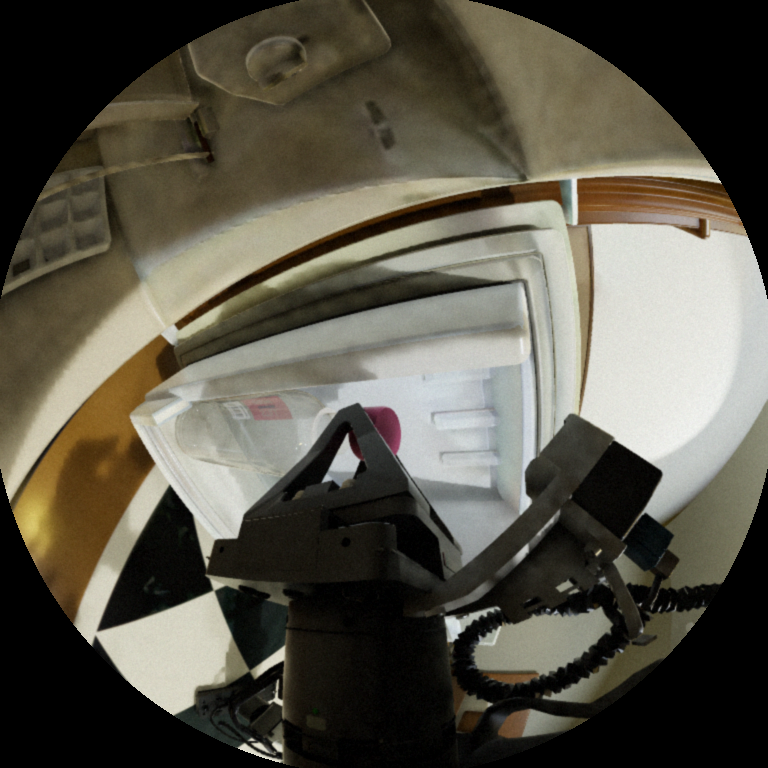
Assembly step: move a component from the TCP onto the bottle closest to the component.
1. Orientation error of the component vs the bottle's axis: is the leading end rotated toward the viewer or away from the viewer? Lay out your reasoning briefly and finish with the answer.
If it were straight, the component would be seen about 61° from end-on
It's seen about 54° from end-on
Its tail end leans 61 - 54 = 7° toward the viewer, so its leading end points away from the viewer
Answer: Away
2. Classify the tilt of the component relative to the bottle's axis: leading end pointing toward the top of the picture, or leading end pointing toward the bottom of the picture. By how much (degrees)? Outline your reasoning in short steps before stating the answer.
Leading end at (364, 434)
10 mm back along its center line: (379, 433)
If it were straight, that would be at (380, 433)
The difference has a component of 0.0 px toward the top of the picture
At about 1.79 px/mm, that's 0.0 / 1.79 = 0.0 mm
Its tail end leans asin(0.0 / 10) = 0° that way
Answer: 0 degrees
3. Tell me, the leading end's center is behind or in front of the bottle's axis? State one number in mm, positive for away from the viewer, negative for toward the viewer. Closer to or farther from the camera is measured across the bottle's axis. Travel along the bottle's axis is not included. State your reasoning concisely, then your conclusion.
Leading end at (364, 434), bottle at (340, 433)
Gap along the axis ≈ 15.3 mm
Pushed straight on, it lands at (342, 434)
Its miss has a component of 1.9 px away from the viewer
Scale that way ≈ 0.93 px/mm
Offset = 1.9 / 0.93 = 2.0 mm
Answer: 2.0
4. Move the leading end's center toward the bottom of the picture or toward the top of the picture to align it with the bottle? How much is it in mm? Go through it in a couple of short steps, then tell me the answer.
Leading end at (364, 434), bottle at (340, 433)
Gap along the axis ≈ 15.3 mm
Pushed straight on, it lands at (342, 434)
Its miss has a component of 0.8 px toward the bottom of the picture
Scale that way ≈ 1.67 px/mm
Offset = 0.8 / 1.67 = 0.5 mm
Answer: 0.5 mm up
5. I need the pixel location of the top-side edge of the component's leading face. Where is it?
(364, 407)
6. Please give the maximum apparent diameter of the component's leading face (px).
54
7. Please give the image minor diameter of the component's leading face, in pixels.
32
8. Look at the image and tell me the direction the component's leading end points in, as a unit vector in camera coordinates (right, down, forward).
[-0.85, 0.11, 0.51]
